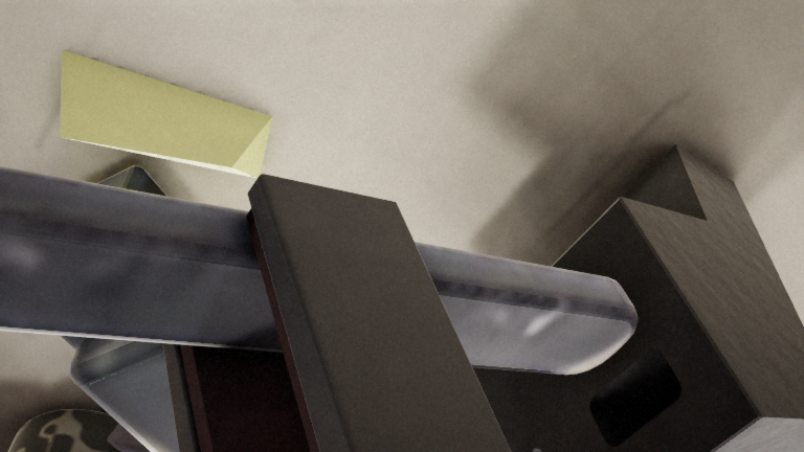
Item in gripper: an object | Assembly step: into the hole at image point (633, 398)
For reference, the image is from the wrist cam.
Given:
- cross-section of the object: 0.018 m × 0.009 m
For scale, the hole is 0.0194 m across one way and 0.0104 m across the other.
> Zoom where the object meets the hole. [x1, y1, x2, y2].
[404, 52, 804, 452]
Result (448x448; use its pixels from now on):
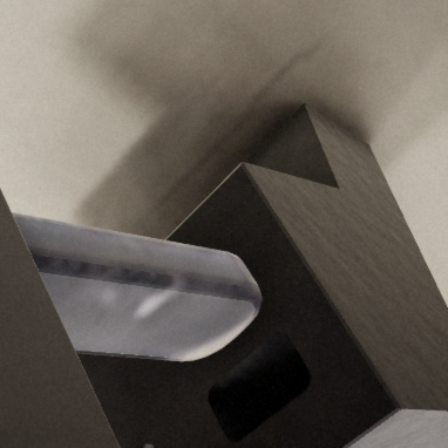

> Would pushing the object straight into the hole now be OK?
No. Turn the object 2.1° clockwise, as seen from its back end. Shift the object 11.7 mm down in the image and 2.2 mm away from the camera. Then slide it straight in.
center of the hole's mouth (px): (256, 387)
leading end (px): (232, 310)
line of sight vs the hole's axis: 36.7°
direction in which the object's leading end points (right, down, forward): [0.78, 0.15, 0.60]
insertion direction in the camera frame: [0.78, 0.16, 0.61]
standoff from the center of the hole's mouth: 10.3 mm
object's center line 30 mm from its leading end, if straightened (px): (93, 292)
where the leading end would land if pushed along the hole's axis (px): (272, 316)
